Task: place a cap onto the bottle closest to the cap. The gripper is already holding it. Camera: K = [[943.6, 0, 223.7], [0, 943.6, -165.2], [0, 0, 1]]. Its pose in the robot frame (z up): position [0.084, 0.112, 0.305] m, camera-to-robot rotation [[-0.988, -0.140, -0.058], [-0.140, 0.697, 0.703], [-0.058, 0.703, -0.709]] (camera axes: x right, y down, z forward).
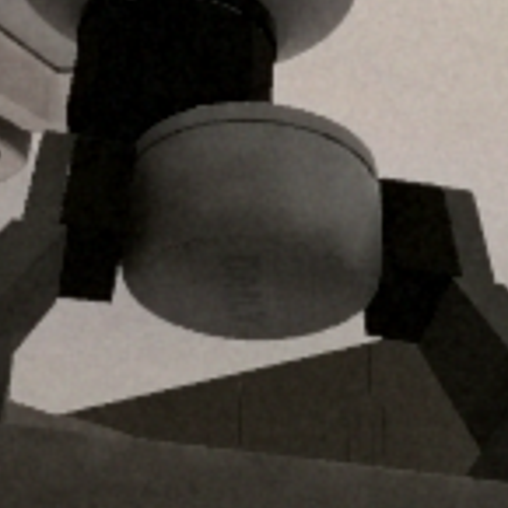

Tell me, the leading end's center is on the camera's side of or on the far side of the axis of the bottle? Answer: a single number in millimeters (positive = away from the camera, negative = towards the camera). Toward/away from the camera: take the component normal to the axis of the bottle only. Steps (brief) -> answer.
Leading end at (251, 173), bottle at (168, 130)
Gap along the axis ≈ 6.0 mm
Pushed straight on, it lands at (253, 138)
Its miss has a component of 2.3 px away from the camera
Scale that way ≈ 2.93 px/mm
Offset = 2.3 / 2.93 = 0.8 mm
=> 0.8
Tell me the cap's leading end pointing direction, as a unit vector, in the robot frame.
[0.00, 0.09, -1.00]
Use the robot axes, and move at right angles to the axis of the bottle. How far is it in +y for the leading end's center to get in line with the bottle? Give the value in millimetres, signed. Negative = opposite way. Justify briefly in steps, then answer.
Move right ≈ -14.2 mm, along [-1.00, -0.10, 0.00]
Move away from the camera ≈ -0.8 mm, along [-0.10, 1.00, 0.00]
y: -14.2 × -0.1 + -0.8 × 1.0 = 0.6 mm
=> 0.6
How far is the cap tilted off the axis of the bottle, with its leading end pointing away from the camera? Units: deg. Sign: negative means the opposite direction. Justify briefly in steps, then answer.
Leading end at (251, 173)
10 mm back along its center line: (250, 232)
If it were straight, that would be at (249, 235)
The difference has a component of 2.4 px towards the camera
At about 2.7 px/mm, that's 2.4 / 2.7 = 0.9 mm
Its back end leans asin(0.9 / 10) = 5° that way, so its leading end points away from the camera
=> 5
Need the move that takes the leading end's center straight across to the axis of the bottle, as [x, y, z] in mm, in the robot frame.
[14.2, 0.6, 0.0]
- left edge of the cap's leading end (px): (127, 164)
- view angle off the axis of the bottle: 62°
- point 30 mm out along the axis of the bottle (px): (147, 324)
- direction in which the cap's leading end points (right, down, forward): [0.04, -0.64, 0.77]
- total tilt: 5°
